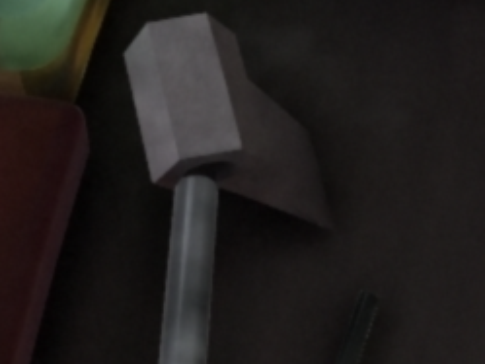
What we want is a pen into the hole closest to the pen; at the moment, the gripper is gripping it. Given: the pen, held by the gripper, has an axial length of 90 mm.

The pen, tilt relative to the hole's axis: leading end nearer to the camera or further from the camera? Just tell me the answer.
further

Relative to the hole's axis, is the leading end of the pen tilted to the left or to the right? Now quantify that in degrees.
13° right

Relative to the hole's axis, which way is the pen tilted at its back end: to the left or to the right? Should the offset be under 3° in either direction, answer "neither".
left
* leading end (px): [197, 184]
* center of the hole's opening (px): [211, 172]
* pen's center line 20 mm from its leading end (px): [187, 298]
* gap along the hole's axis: 1.8 mm
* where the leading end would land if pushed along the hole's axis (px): [194, 174]
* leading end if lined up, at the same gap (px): [213, 182]
